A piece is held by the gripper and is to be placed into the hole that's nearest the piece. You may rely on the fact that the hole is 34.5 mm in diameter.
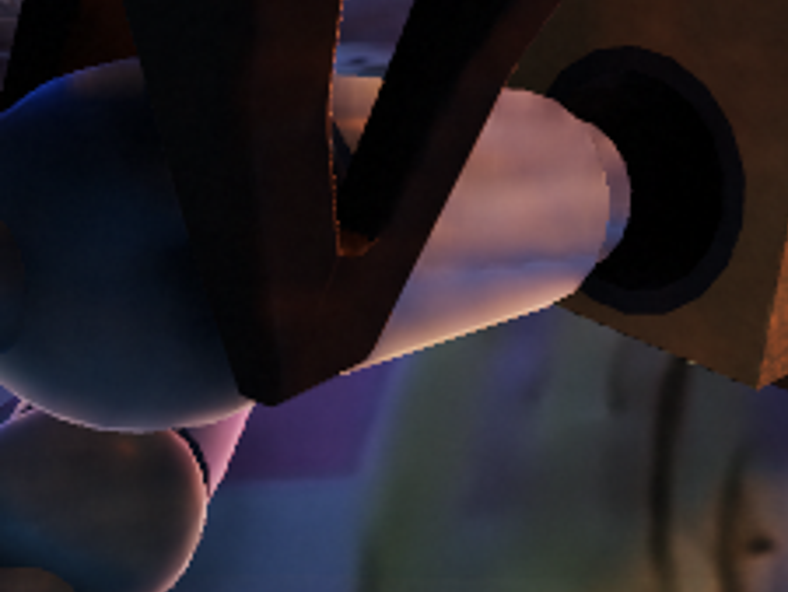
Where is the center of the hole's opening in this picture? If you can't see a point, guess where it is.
(629, 181)
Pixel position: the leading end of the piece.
(569, 194)
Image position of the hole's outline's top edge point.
(605, 72)
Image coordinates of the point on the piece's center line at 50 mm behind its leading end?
(268, 230)
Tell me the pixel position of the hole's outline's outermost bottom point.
(654, 290)
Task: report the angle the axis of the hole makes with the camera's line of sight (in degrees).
38.4°
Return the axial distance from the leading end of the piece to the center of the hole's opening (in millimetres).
14 mm
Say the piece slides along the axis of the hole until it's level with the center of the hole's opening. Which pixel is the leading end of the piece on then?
(631, 180)
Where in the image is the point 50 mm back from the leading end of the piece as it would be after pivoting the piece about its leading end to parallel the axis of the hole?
(267, 259)
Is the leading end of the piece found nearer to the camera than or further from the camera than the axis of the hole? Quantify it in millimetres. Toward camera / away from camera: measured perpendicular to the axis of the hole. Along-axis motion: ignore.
0 mm
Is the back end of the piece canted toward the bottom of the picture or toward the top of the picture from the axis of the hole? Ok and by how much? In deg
up, 3.6°
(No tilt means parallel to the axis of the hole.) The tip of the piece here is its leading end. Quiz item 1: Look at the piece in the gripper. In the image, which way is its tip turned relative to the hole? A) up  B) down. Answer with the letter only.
B
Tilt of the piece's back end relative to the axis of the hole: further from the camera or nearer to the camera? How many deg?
nearer, 1.3°
